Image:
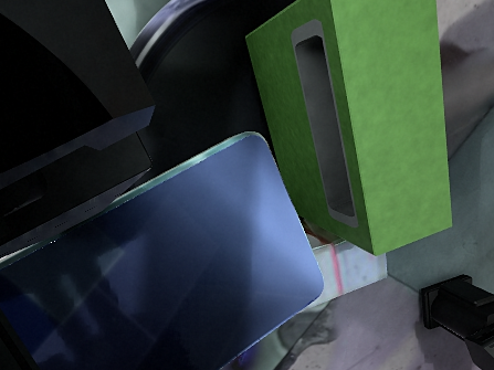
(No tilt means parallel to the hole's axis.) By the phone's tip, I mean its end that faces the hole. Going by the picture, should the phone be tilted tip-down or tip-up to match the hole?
tip-down
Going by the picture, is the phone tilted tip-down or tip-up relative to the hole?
tip-up
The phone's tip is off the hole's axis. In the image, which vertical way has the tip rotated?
Up
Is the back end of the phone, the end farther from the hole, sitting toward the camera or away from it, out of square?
Toward the camera
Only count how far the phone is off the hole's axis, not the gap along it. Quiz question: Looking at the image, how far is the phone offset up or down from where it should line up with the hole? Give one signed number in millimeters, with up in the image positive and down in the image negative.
-26.5 mm
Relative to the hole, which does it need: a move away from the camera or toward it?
away
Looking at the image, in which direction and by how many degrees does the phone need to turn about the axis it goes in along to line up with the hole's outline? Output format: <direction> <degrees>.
clockwise 7.9
